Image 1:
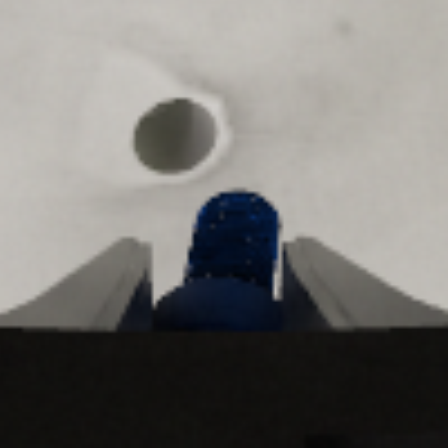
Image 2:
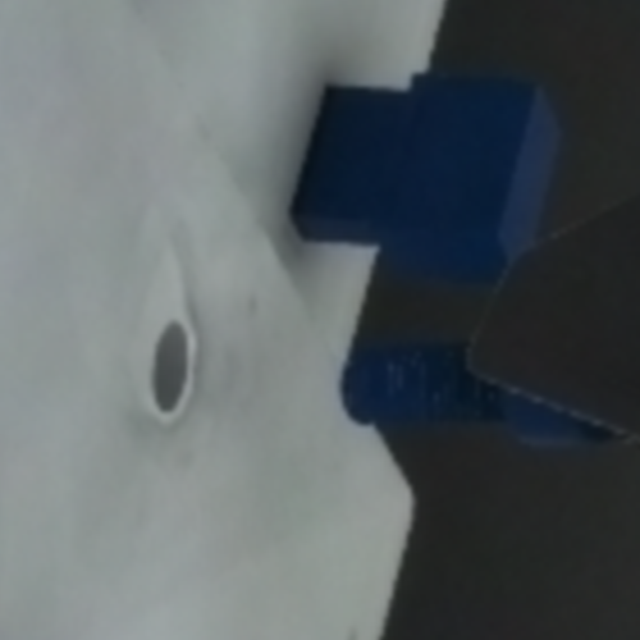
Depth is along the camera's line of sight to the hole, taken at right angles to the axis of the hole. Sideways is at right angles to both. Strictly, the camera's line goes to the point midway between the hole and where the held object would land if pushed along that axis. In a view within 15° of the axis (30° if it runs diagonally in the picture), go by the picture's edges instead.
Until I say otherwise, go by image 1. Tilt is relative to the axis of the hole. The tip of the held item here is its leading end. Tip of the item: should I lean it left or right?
Left.
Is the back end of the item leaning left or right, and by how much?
Left, 17°
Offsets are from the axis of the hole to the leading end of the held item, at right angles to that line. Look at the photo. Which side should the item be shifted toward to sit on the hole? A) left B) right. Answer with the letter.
A
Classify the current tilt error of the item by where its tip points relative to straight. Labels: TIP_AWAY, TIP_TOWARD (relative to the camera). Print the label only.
TIP_AWAY
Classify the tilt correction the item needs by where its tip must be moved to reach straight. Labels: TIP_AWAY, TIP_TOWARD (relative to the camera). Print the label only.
TIP_TOWARD
